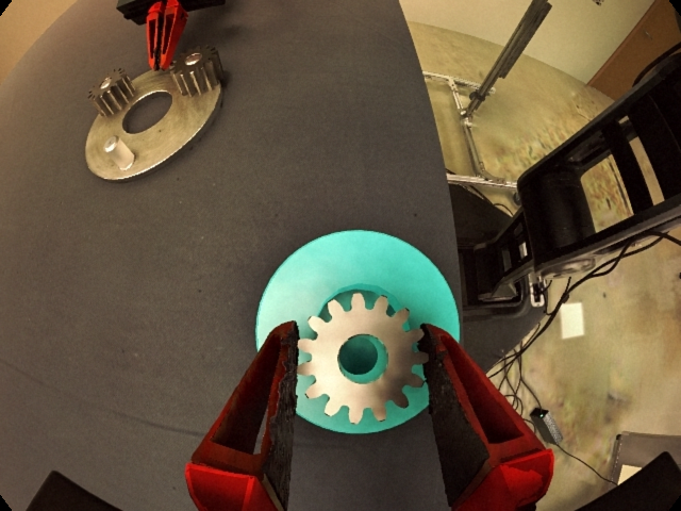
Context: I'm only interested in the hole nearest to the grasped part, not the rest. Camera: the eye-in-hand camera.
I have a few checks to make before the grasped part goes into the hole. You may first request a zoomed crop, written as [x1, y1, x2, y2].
[220, 220, 450, 450]
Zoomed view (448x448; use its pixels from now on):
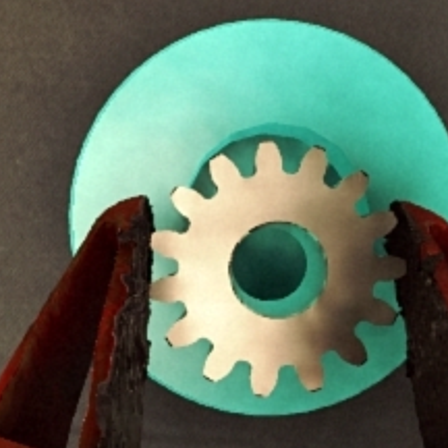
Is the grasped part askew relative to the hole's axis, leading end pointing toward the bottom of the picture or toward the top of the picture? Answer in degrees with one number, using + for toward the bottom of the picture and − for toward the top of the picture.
+1
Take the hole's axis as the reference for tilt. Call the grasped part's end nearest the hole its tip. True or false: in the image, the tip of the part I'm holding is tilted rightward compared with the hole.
True
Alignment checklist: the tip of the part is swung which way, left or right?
right
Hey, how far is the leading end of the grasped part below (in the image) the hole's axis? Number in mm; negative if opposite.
+10.5
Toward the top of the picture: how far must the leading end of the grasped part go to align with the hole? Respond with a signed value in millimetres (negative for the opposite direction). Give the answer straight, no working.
+10.5
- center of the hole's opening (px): x=278, y=215
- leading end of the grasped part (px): x=269, y=264
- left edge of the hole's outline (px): x=182, y=215
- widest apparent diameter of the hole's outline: 185 px
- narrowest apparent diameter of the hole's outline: 183 px
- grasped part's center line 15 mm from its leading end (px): x=274, y=267
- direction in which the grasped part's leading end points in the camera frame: [0.00, 0.31, 0.95]
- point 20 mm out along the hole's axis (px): x=293, y=212
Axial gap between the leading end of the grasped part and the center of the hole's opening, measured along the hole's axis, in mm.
Can't tell exactly from nearly end-on: probably 7 to 21 mm. A side view would help.
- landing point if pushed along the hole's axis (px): x=259, y=260
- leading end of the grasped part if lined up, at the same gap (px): x=290, y=213
